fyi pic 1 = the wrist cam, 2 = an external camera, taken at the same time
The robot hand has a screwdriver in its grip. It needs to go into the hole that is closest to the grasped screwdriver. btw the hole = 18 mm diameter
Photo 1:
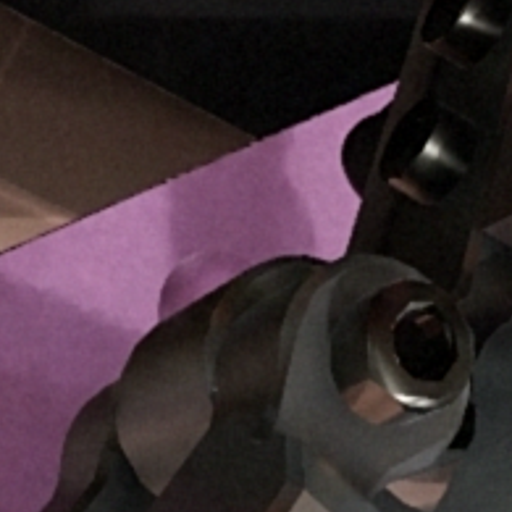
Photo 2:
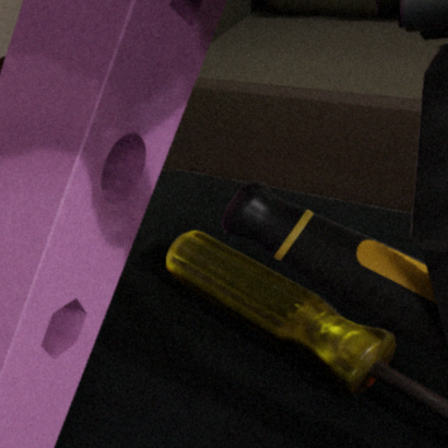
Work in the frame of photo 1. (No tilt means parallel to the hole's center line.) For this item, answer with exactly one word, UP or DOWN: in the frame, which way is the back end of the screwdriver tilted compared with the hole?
UP

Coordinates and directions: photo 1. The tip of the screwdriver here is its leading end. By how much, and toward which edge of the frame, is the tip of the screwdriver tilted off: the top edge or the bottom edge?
16.2° toward the bottom edge

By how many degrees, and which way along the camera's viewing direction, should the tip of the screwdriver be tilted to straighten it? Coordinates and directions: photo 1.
11.4° away from the camera

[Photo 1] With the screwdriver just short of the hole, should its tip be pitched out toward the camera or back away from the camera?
Back away from the camera

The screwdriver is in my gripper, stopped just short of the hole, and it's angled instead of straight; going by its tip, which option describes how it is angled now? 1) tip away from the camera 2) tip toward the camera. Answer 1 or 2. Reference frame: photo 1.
2

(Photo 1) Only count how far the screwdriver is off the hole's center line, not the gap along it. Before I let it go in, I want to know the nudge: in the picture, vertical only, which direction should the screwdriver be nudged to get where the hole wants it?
Down

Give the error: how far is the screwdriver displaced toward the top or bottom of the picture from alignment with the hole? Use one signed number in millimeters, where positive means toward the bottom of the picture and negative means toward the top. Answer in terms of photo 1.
-3.9 mm

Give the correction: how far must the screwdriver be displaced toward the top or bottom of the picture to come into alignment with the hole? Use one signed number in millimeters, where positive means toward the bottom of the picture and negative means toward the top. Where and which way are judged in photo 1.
+3.9 mm
